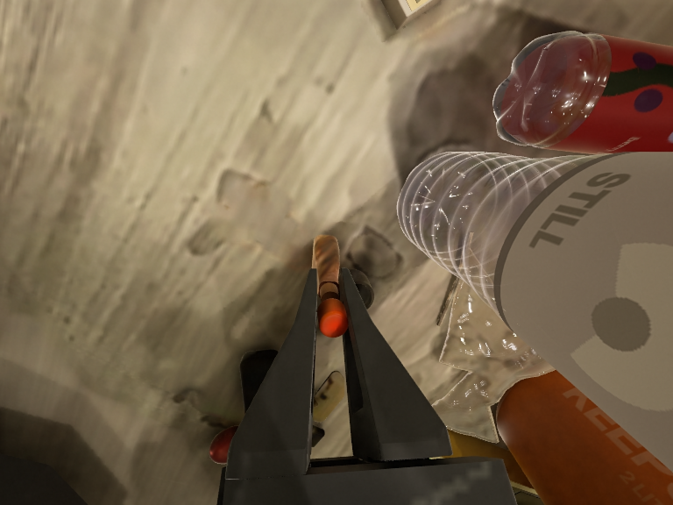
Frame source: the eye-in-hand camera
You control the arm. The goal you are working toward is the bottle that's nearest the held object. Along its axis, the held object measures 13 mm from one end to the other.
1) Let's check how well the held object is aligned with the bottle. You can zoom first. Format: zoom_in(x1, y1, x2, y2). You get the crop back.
zoom_in(280, 260, 380, 360)
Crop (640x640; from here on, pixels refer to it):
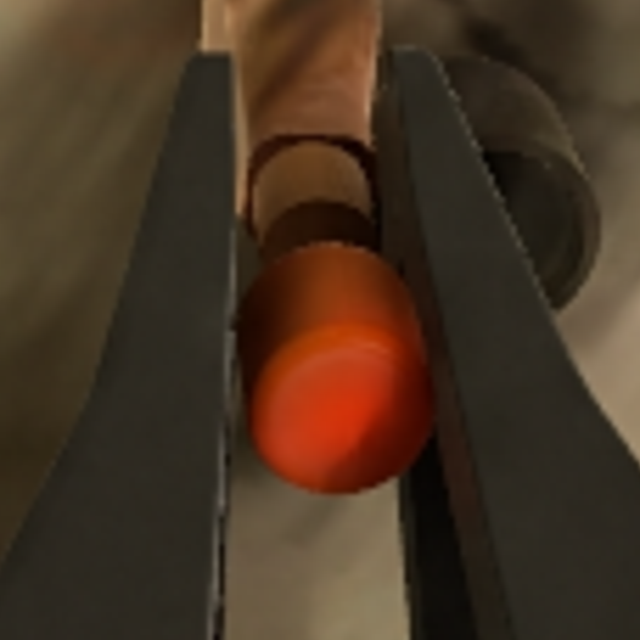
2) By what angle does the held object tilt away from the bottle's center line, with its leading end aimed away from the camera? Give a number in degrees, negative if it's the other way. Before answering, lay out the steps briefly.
If it were straight, the held object would be seen about 33° from end-on
It's seen about 27° from end-on
Its rear end leans 33 - 27 = 6° toward the camera, so its leading end points away from the camera
Final answer: 6
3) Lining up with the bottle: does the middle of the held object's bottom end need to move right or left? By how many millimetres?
right, 0.4 mm
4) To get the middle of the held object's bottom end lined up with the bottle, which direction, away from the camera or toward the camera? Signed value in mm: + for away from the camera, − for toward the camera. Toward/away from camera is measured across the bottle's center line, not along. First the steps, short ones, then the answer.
Leading end at (324, 321), bottle at (320, 252)
Gap along the axis ≈ 12.1 mm
Pushed straight on, it lands at (311, 233)
Its miss has a component of 20.5 px toward the camera
Scale that way ≈ 11.49 px/mm
Offset = 20.5 / 11.49 = 1.8 mm
Final answer: 1.8
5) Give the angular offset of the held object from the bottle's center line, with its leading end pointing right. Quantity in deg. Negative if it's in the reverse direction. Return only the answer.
-1
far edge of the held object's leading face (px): (337, 402)
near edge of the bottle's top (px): (311, 199)
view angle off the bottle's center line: 31°
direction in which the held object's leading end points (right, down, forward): [-0.10, -0.24, 0.96]
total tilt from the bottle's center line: 6°
